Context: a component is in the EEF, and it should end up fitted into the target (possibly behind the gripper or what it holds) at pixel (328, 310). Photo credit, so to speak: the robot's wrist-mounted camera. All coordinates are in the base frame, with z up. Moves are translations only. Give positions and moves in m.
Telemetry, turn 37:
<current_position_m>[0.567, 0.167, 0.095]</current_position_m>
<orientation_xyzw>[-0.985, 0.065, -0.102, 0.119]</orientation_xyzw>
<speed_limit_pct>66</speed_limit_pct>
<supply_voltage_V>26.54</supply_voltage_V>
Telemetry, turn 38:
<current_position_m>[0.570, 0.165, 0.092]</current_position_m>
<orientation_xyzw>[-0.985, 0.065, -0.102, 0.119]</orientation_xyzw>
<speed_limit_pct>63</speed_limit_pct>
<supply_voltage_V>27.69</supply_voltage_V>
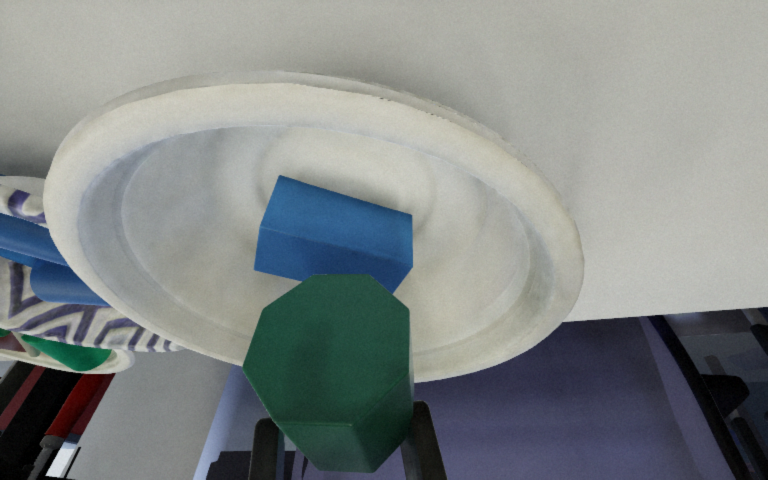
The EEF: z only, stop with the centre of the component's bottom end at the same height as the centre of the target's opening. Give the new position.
[0.570, 0.165, 0.089]

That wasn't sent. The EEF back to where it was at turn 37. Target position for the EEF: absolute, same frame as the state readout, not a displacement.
[0.567, 0.167, 0.095]

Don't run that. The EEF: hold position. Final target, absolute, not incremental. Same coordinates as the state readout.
[0.570, 0.165, 0.092]
